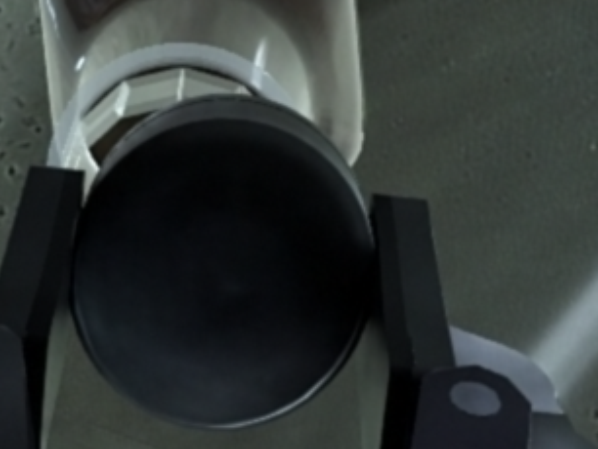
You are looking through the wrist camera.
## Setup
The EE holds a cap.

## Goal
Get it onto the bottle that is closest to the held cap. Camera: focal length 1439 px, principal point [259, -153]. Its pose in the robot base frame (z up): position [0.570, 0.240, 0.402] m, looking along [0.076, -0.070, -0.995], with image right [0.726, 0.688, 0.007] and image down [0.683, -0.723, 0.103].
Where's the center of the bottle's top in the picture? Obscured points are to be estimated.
[175, 216]

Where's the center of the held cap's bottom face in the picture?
[223, 237]

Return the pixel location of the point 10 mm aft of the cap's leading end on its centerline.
[223, 260]

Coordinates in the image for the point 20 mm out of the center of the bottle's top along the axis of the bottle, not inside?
[167, 275]

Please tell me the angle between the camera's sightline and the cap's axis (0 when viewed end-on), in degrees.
16°

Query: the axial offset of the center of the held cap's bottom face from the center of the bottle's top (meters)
0.003 m

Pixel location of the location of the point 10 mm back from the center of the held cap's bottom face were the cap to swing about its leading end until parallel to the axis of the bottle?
[222, 267]

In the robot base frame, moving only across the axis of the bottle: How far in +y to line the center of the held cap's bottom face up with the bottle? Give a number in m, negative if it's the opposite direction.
-0.003

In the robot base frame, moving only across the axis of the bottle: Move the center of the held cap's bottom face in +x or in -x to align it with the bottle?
-x

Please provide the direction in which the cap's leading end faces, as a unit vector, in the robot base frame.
[0.05, -0.08, -1.00]

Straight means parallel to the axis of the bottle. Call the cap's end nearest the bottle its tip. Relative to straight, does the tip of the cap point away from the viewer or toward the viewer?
away

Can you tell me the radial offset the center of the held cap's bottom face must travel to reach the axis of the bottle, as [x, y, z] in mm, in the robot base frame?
[-6.0, -3.2, 0.0]

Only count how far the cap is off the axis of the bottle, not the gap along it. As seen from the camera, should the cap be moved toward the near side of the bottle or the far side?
near
